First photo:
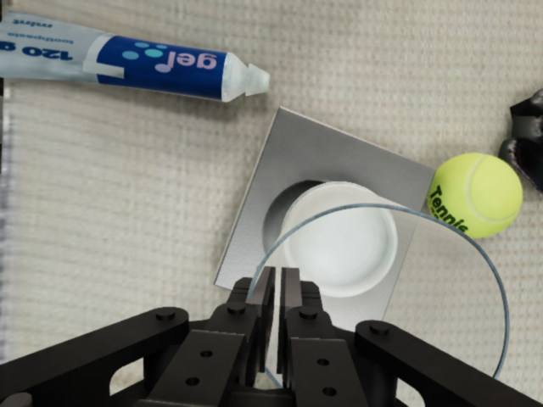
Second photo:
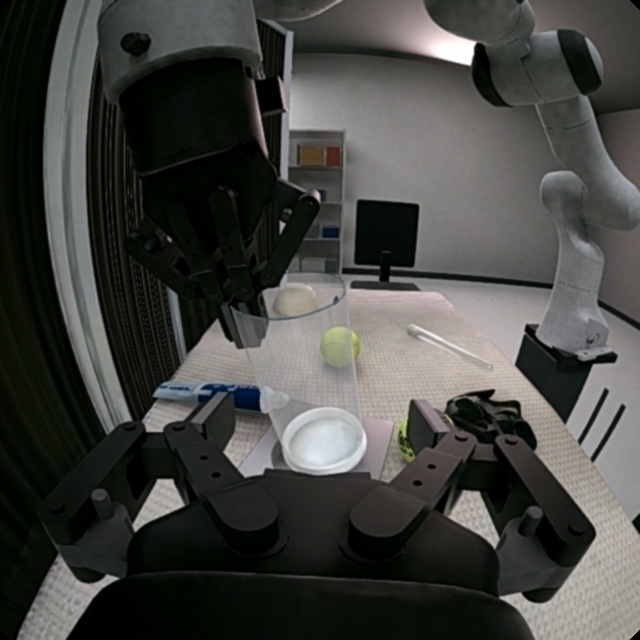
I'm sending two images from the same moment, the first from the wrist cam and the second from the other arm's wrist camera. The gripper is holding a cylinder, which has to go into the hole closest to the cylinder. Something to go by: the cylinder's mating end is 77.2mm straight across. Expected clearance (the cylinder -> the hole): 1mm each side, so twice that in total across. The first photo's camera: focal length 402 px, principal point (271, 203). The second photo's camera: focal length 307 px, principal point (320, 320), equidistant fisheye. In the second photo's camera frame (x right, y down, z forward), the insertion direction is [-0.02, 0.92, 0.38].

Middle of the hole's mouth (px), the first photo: (317, 234)
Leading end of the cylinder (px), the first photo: (337, 238)
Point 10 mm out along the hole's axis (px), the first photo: (320, 235)
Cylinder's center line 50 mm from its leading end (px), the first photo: (346, 256)
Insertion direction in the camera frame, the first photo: [-0.11, -0.01, 0.99]
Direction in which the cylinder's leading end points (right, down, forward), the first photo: [0.07, -0.11, 0.99]
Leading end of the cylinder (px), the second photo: (324, 444)
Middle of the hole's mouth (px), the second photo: (312, 454)
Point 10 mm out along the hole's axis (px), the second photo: (312, 447)
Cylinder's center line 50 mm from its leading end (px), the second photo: (315, 407)
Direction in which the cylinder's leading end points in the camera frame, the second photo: [0.15, 0.87, 0.47]
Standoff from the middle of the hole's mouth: 16.0 mm
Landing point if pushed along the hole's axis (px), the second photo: (323, 456)
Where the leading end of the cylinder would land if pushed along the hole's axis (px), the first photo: (331, 236)
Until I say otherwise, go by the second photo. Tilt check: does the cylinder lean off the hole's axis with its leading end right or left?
Right
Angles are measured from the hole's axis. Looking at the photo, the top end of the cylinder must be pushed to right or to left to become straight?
right
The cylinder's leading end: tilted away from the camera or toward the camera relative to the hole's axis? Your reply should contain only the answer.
Away
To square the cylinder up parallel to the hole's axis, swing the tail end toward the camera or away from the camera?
Away
